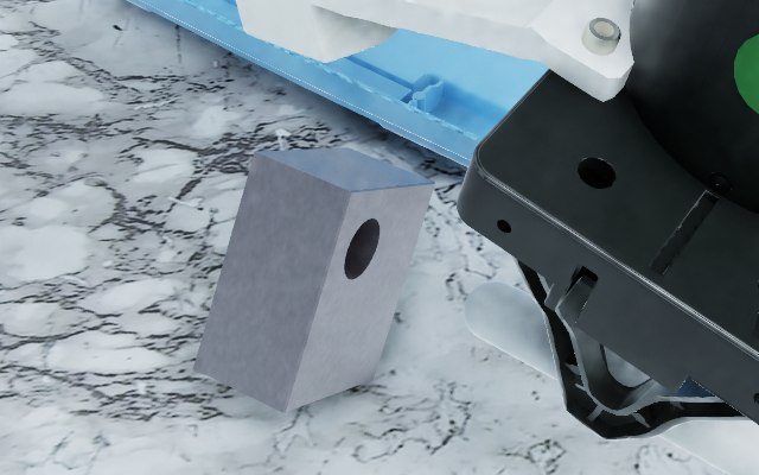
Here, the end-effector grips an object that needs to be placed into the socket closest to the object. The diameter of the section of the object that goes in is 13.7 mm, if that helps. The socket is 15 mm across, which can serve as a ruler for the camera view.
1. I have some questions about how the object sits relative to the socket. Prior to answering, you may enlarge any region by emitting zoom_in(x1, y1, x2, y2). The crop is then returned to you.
zoom_in(270, 55, 690, 475)
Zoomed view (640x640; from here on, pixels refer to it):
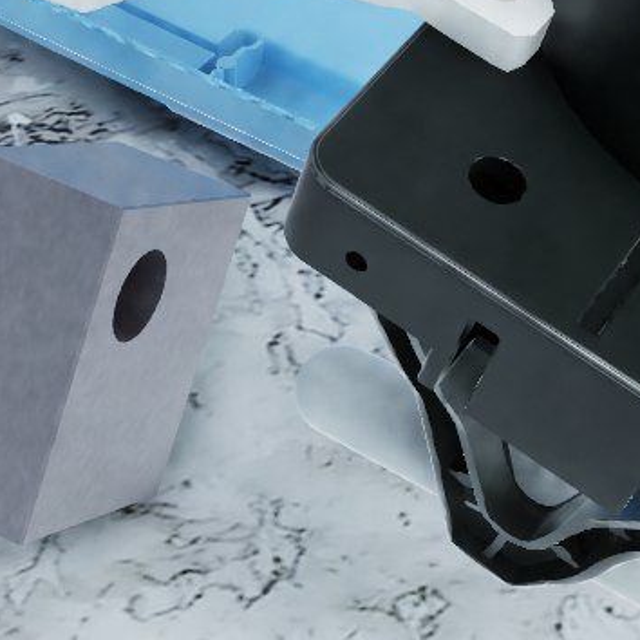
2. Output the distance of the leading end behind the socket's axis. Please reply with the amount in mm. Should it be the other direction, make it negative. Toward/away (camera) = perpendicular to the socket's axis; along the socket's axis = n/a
4
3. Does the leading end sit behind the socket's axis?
yes
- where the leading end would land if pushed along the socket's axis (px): (149,304)
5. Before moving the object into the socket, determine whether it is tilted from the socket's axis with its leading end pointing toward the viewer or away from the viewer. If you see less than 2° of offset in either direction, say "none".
none
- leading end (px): (302,370)
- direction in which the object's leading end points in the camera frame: [-0.82, -0.42, 0.40]
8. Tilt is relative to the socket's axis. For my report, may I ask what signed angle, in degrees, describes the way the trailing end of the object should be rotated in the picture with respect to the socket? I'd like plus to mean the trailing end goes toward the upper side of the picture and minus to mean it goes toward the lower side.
+4°
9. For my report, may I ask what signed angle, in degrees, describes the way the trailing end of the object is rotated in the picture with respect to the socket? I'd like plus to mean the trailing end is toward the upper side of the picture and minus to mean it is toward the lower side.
-4°
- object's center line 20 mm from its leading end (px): (420,431)
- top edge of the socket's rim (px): (159,250)
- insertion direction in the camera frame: [-0.85, -0.36, 0.40]
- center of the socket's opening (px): (140,296)
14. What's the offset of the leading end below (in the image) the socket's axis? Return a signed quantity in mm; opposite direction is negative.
1
